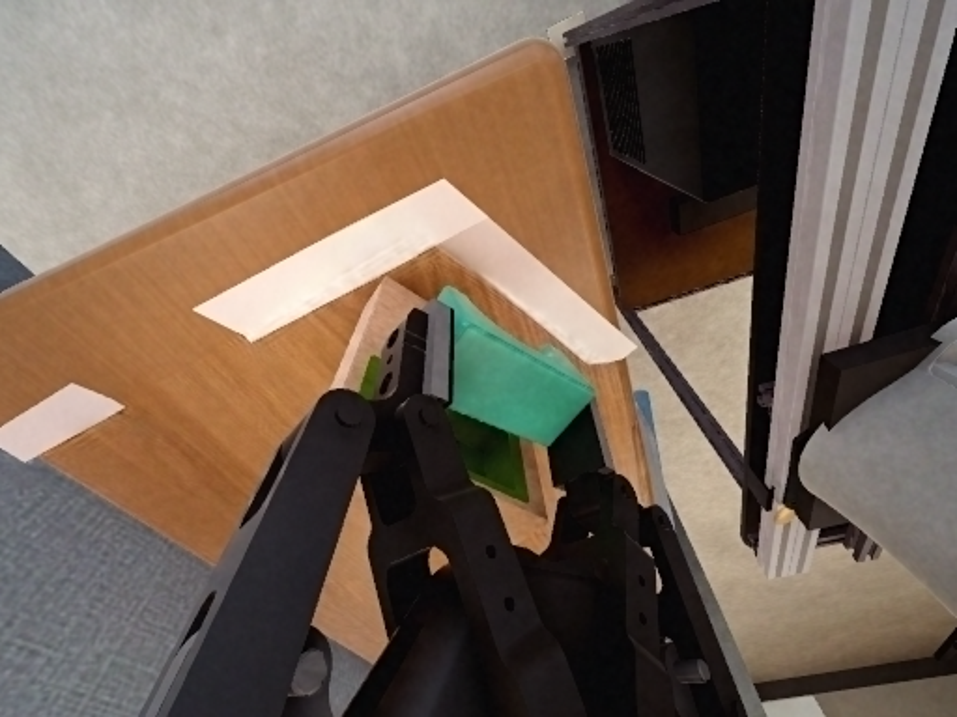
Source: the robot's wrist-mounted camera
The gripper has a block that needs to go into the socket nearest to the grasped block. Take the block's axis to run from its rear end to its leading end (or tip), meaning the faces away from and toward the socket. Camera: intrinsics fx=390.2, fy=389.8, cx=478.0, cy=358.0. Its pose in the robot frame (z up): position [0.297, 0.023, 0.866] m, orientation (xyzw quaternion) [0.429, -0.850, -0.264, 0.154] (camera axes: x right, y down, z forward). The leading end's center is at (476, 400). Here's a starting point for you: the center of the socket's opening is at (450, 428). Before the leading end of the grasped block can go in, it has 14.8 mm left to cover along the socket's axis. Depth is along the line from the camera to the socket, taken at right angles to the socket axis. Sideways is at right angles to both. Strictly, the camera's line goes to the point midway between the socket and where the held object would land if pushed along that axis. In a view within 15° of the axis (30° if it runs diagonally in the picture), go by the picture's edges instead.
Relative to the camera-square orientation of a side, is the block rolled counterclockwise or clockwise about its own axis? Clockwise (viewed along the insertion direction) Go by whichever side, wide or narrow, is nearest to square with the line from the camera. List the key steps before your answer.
Across its leading end, its midline runs from (406, 370) to (533, 424)
Square to the camera, that would run from (414, 350) to (541, 450)
So it's rolled about 35° counterclockwise
=> counterclockwise

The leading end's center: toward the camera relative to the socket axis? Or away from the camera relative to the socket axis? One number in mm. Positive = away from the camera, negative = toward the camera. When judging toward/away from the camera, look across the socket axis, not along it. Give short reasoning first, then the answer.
Leading end at (476, 400), socket at (450, 428)
Gap along the axis ≈ 14.8 mm
Pushed straight in, it lands at (453, 423)
Its miss has a component of 6.5 px away from the camera
Scale that way ≈ 1.56 px/mm
Offset = 6.5 / 1.56 = 4.2 mm
=> 4.2

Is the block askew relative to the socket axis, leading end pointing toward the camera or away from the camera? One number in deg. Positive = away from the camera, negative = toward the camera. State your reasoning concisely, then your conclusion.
Leading end at (476, 400)
20 mm back along its center line: (508, 359)
If it were straight, that would be at (511, 365)
The difference has a component of 3.2 px away from the camera
At about 1.14 px/mm, that's 3.2 / 1.14 = 2.8 mm
Its rear end leans asin(2.8 / 20) = 8° that way, so its leading end points toward the camera
=> -8

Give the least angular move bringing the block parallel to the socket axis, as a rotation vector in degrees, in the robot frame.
[-10, -3, -1]

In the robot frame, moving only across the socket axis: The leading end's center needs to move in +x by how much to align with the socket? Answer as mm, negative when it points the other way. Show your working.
Move right ≈ 0.5 mm, along [-0.83, -0.25, 0.49]
Move away from the camera ≈ -4.1 mm, along [-0.47, -0.14, -0.87]
x: 0.5 × -0.83 + -4.1 × -0.47 = 1.5 mm
=> 1.5

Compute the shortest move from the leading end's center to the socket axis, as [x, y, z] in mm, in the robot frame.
[1.6, 0.5, 3.8]

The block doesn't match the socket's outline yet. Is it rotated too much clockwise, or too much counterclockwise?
It's rotated too much counterclockwise.

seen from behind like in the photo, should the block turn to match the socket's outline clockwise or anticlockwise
clockwise

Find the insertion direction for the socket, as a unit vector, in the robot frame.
[-0.29, 0.96, 0.00]

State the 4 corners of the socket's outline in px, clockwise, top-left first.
(385, 366), (508, 431), (516, 492), (369, 425)

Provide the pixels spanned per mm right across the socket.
2.6

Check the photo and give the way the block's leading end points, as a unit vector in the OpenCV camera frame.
[-0.57, 0.76, 0.30]

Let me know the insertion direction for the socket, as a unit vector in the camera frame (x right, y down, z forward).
[-0.61, 0.66, 0.44]
